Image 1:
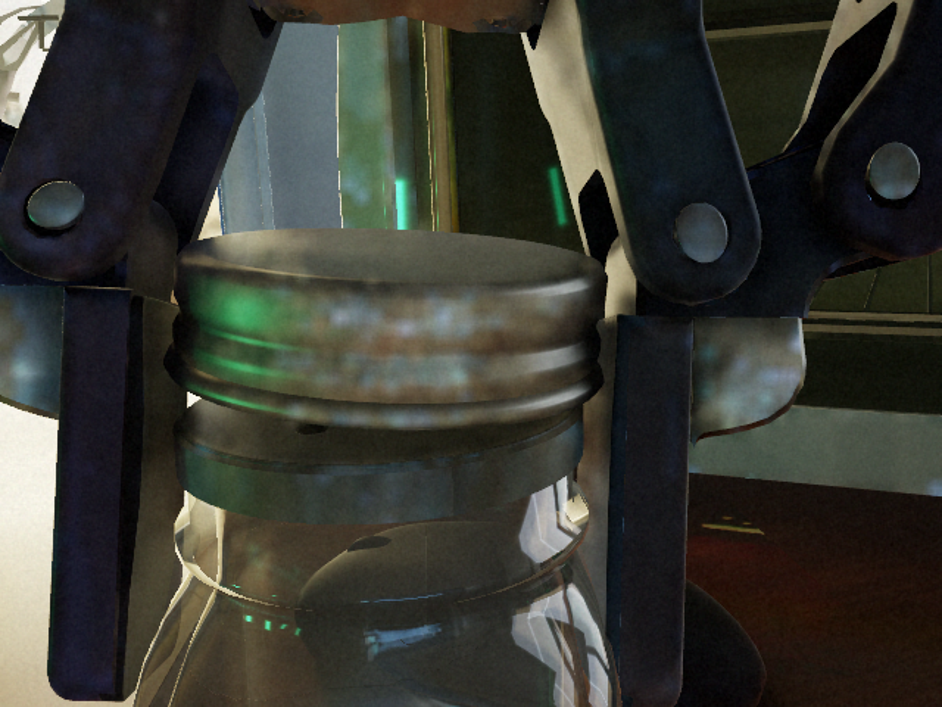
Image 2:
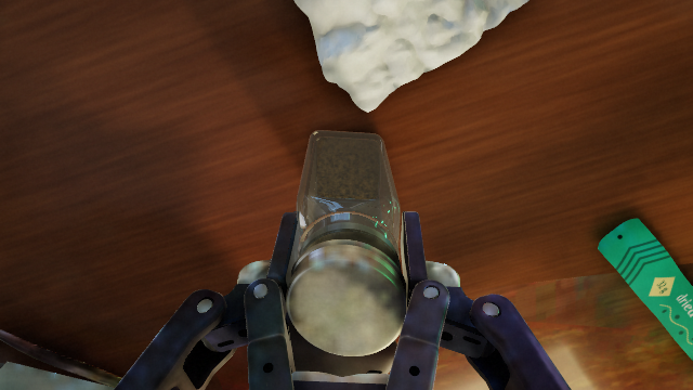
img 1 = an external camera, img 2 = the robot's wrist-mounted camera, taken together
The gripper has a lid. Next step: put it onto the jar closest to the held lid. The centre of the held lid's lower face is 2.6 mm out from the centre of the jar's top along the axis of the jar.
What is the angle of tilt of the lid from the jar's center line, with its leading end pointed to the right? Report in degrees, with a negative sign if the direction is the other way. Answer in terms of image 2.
4.8

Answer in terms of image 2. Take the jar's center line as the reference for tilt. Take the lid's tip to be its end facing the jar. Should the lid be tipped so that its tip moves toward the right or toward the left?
Its tip should move toward the left.

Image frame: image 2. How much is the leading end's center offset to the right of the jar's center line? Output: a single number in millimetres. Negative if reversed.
-0.5

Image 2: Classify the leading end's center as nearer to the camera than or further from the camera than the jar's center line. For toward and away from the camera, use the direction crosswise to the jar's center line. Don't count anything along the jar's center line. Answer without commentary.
further

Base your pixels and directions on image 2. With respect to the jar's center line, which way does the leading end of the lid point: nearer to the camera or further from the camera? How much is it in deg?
further, 1.2°
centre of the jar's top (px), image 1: (380, 399)
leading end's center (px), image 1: (385, 364)
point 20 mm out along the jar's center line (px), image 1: (366, 201)
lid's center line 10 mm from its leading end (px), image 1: (386, 270)
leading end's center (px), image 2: (348, 290)
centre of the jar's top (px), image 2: (349, 276)
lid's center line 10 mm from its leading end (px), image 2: (347, 307)
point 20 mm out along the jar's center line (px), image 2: (351, 313)
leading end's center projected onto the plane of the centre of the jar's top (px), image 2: (348, 285)
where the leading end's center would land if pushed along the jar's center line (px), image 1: (386, 388)
